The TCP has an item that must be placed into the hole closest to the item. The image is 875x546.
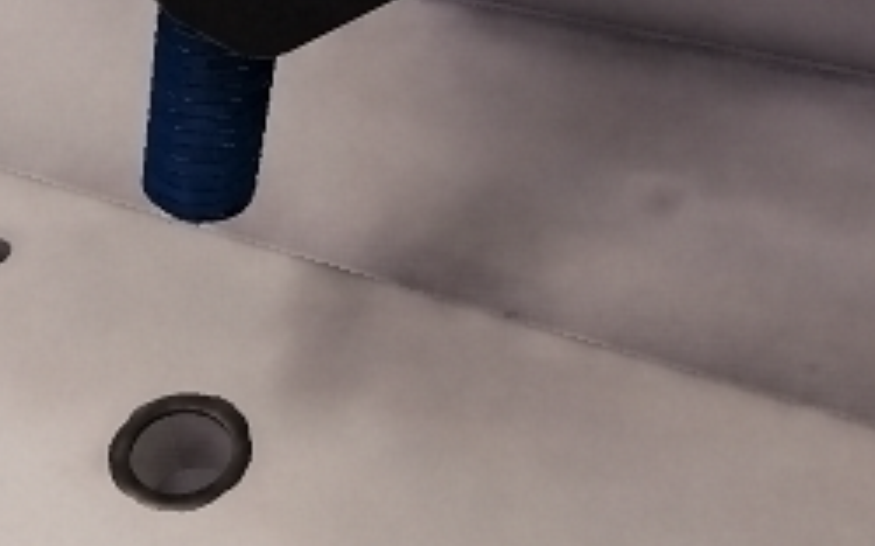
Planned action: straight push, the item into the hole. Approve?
Not yet. Tilt the item's tail end 14° to the left and 5° nearer to the camera, pivoting on its leading end. Move the item 6.0 mm to the left and 1.8 mm nearer to the camera. Then guide it straight in.

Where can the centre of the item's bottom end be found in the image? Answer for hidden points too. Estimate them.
[197, 188]

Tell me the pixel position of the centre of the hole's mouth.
[180, 450]

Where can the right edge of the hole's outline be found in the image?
[231, 439]

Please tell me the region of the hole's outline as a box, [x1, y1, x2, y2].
[129, 408, 232, 494]

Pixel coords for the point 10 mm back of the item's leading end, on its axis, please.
[211, 77]

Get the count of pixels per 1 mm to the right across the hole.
11.6

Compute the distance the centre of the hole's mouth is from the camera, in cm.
14.6 cm

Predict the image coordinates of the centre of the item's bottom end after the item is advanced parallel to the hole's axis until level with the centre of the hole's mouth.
[245, 419]

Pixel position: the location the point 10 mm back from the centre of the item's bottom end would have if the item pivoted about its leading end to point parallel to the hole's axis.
[178, 91]

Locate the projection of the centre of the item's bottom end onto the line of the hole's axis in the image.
[120, 226]
